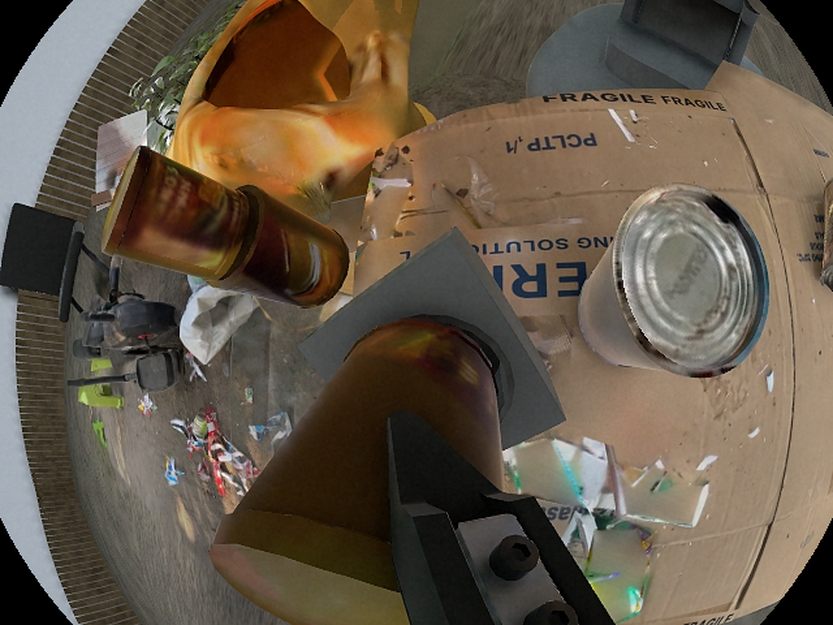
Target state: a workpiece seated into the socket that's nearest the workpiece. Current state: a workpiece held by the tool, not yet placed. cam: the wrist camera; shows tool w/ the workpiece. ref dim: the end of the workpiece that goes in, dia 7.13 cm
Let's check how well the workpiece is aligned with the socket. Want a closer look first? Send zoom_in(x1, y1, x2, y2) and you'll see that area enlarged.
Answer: zoom_in(230, 105, 750, 625)
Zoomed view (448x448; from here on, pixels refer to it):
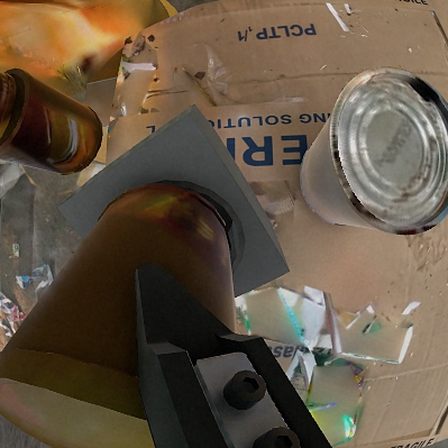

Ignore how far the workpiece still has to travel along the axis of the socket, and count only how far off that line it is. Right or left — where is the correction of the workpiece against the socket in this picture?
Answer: Right

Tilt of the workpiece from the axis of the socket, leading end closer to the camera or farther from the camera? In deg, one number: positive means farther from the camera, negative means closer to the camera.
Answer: 1

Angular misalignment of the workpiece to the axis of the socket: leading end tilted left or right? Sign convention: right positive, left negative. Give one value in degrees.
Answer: -1

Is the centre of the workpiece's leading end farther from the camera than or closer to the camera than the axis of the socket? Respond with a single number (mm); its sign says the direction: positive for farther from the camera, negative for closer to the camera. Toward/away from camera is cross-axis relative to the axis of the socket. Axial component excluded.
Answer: -6.0

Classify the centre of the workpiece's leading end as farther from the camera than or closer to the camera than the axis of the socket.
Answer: closer

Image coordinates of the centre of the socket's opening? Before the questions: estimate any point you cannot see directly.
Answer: [175, 244]

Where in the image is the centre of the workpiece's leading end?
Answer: [162, 243]

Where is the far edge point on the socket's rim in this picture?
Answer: [163, 289]

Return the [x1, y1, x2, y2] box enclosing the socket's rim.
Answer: [115, 187, 237, 290]

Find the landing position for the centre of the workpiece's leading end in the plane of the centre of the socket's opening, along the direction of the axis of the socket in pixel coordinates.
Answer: [165, 233]

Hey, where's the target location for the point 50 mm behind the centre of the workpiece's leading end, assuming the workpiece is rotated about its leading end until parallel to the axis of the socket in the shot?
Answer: [143, 311]

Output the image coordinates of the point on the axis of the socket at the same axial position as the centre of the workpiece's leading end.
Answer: [173, 255]
